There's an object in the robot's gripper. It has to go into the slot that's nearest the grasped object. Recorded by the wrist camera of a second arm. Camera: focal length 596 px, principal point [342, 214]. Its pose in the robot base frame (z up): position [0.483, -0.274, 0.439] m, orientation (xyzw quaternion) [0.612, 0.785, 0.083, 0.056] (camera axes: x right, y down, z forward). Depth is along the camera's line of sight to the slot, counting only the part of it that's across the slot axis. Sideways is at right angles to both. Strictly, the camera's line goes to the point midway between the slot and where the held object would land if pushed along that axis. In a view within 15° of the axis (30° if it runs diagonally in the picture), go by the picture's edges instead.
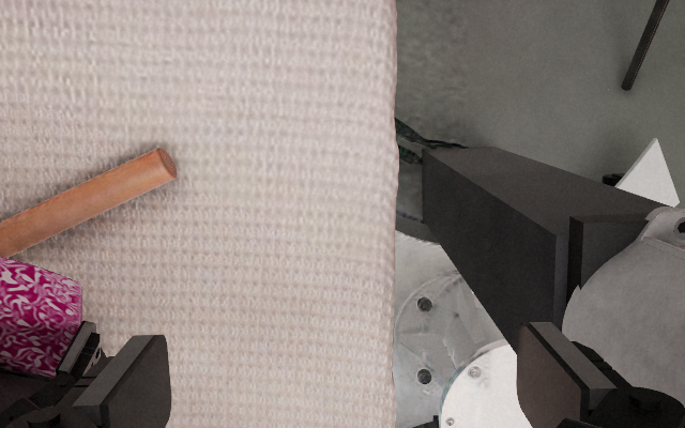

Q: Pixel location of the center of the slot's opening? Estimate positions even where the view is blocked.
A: [35, 378]
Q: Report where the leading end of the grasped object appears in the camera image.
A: [36, 375]
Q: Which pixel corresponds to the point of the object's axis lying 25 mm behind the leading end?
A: [35, 346]
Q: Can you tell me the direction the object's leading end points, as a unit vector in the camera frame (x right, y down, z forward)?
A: [-0.23, 0.84, 0.49]
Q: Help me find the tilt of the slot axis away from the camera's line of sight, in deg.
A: 60
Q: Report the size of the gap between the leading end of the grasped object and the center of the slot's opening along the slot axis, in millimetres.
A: 2.0
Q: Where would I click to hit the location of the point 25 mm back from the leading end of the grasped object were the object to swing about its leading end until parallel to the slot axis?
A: [42, 339]
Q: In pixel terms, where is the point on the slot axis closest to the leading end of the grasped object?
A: [36, 375]
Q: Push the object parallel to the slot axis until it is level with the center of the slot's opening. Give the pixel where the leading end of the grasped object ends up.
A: [35, 378]
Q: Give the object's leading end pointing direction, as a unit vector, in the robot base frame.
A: [0.95, 0.01, -0.31]
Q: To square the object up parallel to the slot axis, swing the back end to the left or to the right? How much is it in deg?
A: 7° right
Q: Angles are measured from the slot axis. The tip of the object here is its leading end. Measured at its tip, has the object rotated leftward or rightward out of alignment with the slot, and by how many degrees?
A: Rightward, 7°
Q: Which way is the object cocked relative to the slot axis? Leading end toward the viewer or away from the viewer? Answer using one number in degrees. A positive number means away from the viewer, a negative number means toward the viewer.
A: 17
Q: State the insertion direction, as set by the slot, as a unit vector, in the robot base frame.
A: [1.00, 0.00, 0.00]
